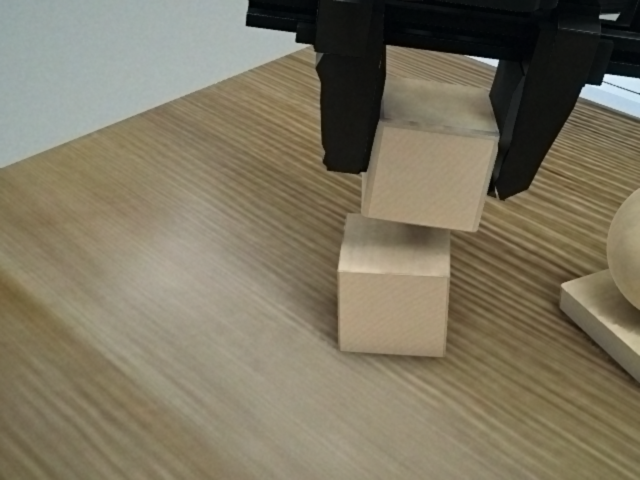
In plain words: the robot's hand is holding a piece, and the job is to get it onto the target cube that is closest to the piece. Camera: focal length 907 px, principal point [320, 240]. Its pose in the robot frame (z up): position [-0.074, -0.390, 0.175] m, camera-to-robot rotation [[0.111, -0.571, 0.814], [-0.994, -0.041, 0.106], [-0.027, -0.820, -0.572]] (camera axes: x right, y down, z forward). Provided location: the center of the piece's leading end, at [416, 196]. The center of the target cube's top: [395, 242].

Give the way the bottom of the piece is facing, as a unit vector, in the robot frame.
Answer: [-0.04, 0.14, -0.99]
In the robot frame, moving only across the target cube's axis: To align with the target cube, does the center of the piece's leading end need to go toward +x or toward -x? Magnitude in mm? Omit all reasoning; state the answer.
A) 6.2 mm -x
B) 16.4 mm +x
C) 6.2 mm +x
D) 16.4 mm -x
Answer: A
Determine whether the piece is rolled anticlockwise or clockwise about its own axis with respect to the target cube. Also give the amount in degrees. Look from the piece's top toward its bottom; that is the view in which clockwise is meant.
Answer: 2° anticlockwise
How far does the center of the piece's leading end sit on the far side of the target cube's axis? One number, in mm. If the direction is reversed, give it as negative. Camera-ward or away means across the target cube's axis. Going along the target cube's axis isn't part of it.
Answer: 6.1
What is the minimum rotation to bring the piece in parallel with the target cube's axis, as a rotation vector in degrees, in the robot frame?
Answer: [-8, -2, 0]
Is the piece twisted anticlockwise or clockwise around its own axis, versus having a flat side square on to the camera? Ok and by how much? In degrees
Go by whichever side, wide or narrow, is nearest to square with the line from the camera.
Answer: 7° anticlockwise
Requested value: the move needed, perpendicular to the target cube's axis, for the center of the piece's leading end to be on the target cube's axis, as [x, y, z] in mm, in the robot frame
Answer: [-6.2, 5.3, 0.0]
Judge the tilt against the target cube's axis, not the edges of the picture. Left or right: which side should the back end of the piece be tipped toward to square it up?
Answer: Left
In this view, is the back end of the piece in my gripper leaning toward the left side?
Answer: No
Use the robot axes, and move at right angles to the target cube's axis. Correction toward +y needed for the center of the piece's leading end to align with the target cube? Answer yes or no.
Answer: Yes
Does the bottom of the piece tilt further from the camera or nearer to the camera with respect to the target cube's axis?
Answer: Nearer
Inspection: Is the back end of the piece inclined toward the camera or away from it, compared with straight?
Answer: The back end is inclined 2° away from the camera.
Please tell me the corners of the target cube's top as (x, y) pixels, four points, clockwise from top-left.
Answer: [345, 212], [450, 216], [451, 276], [336, 271]
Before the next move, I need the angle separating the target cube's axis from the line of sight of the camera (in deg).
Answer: 55
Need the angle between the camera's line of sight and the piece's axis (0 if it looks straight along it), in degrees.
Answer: 60
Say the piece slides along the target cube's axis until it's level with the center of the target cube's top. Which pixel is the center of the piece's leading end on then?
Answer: [415, 230]
